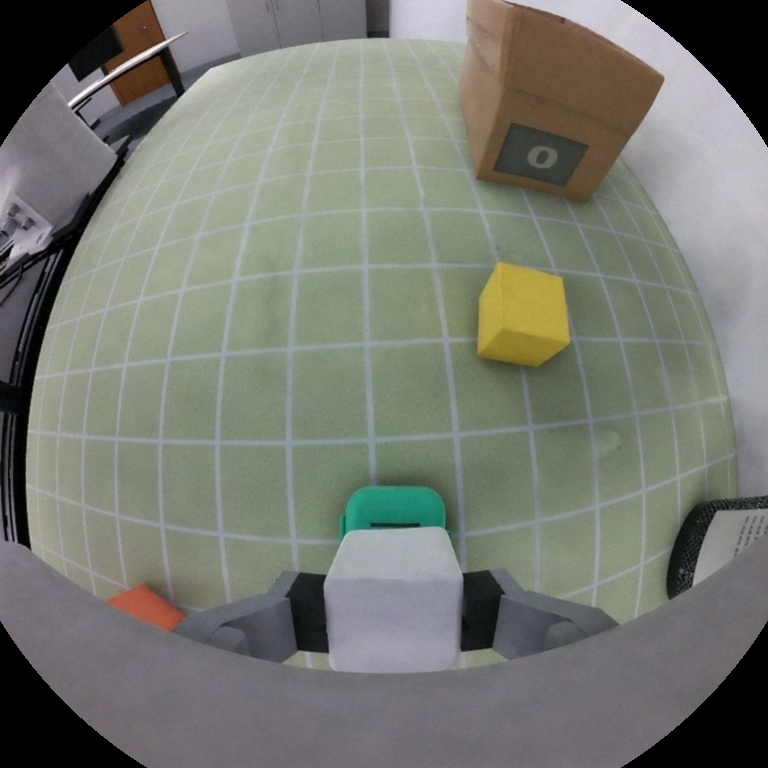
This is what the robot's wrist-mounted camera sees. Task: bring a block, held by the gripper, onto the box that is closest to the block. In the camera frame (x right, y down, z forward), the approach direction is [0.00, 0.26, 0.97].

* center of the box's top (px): (395, 555)
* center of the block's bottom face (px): (396, 573)
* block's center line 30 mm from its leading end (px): (399, 622)
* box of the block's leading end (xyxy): [342, 524, 446, 613]
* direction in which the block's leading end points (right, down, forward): [0.01, 0.17, 0.99]
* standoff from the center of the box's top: 21 mm
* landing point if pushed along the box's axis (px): (394, 555)
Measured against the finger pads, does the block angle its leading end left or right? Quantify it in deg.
0°
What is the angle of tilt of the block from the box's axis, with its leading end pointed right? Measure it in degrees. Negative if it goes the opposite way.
1
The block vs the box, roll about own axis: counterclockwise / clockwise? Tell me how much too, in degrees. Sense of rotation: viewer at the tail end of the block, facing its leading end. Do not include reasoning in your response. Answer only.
counterclockwise, 2°
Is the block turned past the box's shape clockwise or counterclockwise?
counterclockwise
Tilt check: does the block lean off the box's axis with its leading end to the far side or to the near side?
near side
